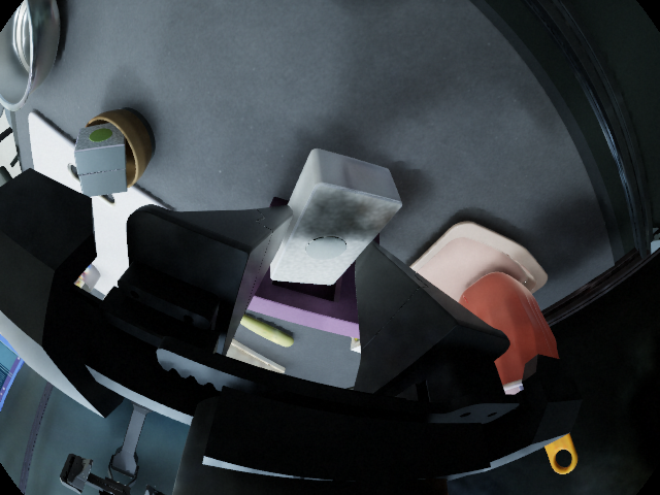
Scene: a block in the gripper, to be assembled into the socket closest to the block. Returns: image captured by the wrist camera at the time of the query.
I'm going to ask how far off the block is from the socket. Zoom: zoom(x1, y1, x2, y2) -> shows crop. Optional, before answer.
zoom(200, 120, 450, 370)
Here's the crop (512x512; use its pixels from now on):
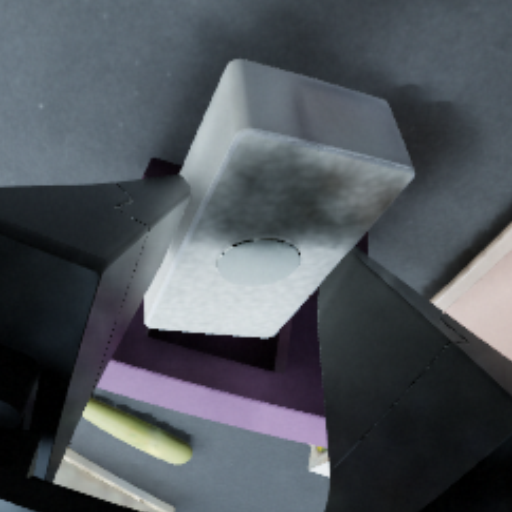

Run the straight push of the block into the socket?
No. Swing the block's tail end 7° to the left and 4° away from the viewer, pivoting on its leading end. Turn it 17° clockwise, as seen from its tail end. Move the block 0.62 cm to the right and 0.50 cm away from the viewer. Then guide it straight in.

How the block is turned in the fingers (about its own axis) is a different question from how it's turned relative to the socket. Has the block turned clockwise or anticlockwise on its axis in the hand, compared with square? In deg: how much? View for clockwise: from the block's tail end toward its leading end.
anticlockwise, 17°

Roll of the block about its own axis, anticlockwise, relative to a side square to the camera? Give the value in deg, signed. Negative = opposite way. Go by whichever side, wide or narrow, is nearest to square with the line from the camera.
31
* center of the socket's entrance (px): (223, 319)
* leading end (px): (207, 300)
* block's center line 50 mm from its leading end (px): (281, 182)
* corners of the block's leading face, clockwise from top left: (143, 261), (262, 276), (271, 339), (143, 328)
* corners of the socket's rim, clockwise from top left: (166, 267), (293, 305), (284, 375), (144, 335)
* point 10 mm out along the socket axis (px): (231, 300)
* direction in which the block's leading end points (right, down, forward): [-0.39, 0.55, 0.74]
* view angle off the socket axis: 37°
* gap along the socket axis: 1.21 cm
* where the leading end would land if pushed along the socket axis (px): (198, 325)
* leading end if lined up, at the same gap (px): (232, 295)
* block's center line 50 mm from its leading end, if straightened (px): (256, 161)
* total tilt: 8°
